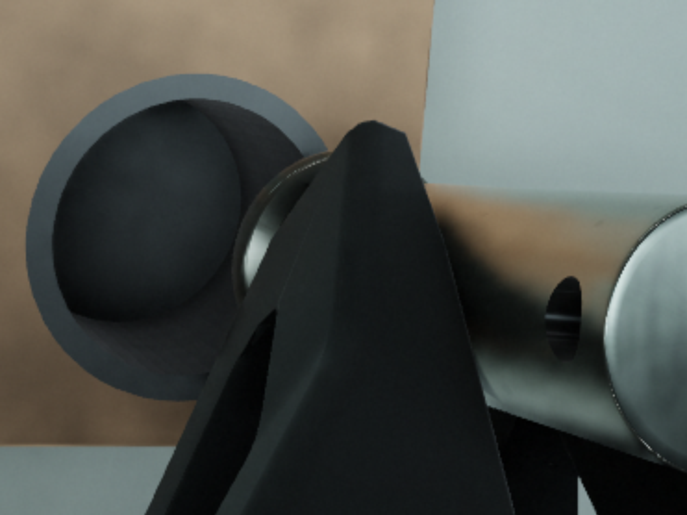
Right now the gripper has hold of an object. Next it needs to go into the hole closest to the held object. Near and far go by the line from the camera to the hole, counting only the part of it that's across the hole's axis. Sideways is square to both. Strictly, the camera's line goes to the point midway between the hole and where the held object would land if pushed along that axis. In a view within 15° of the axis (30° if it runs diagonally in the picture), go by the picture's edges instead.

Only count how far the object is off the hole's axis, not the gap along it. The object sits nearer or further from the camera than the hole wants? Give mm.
Further, 12 mm.
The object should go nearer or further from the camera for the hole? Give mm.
Nearer, 12 mm.
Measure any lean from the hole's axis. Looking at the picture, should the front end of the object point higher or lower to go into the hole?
higher
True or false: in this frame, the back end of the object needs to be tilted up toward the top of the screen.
False
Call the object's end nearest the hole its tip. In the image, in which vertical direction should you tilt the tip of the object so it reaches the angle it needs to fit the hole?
Up
